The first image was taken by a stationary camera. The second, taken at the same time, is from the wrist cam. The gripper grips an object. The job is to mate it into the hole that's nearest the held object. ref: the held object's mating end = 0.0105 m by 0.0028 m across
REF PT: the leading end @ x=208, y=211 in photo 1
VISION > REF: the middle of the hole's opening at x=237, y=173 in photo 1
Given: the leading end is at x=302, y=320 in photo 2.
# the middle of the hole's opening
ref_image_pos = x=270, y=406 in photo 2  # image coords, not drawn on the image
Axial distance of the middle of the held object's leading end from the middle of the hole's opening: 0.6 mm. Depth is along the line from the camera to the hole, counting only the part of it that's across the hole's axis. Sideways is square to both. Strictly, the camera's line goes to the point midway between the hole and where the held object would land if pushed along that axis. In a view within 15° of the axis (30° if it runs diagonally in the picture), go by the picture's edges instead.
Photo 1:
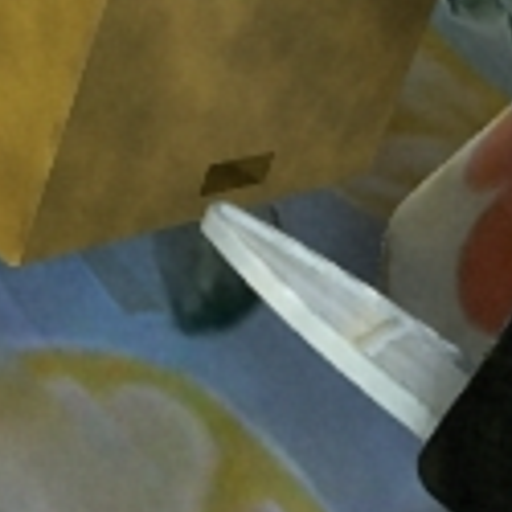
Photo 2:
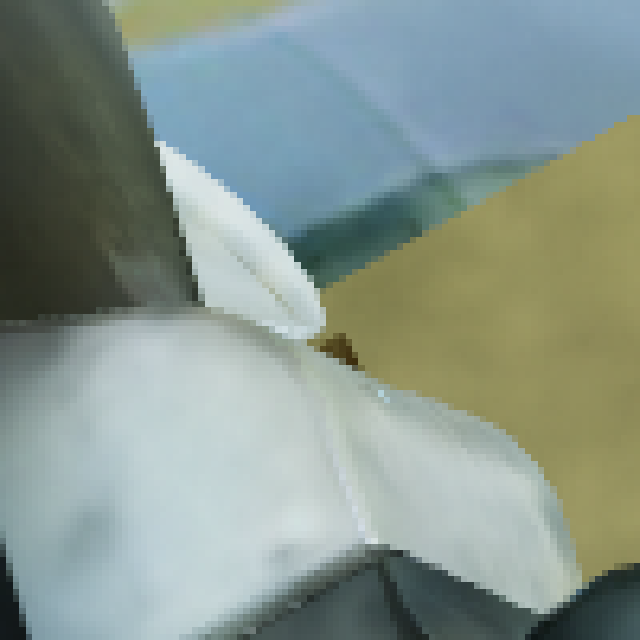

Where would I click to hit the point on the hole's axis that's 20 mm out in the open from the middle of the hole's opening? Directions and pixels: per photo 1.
x=391, y=279
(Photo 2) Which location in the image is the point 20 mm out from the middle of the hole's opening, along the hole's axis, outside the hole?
x=76, y=333
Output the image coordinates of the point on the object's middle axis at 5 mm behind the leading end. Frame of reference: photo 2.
x=252, y=298
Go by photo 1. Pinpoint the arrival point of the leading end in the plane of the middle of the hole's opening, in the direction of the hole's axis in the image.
x=204, y=207
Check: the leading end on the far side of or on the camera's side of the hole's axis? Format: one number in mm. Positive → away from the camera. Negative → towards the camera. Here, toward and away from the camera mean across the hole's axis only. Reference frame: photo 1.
-1.8
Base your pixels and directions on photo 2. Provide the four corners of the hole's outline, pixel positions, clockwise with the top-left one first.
x=175, y=422, x=345, y=330, x=368, y=390, x=196, y=481
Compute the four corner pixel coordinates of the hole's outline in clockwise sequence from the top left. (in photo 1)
x=209, y=165, x=275, y=151, x=264, y=182, x=197, y=198
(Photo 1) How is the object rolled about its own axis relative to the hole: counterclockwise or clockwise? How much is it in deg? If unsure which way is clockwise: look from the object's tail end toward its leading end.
1° counterclockwise
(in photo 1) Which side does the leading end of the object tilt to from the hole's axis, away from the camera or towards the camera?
Towards
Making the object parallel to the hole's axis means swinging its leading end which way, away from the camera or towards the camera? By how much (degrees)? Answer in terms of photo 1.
5° away
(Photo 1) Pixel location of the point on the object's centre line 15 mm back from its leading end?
x=322, y=300
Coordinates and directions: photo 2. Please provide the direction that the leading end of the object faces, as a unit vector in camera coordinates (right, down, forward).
[0.52, 0.40, 0.76]
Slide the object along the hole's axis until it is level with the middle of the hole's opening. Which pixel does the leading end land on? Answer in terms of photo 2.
x=307, y=322
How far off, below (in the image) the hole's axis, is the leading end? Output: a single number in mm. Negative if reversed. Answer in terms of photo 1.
4.8
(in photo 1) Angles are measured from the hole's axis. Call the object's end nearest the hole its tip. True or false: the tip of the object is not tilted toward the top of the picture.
False
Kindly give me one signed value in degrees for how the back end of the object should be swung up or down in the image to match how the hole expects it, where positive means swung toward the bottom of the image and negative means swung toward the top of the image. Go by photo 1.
-2°
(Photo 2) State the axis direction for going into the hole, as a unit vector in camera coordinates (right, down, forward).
[0.44, 0.38, 0.81]
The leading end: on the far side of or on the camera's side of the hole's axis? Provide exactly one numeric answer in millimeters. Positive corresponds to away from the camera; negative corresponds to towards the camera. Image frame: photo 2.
-0.2
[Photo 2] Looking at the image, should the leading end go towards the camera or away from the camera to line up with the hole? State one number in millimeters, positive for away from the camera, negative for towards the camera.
0.2
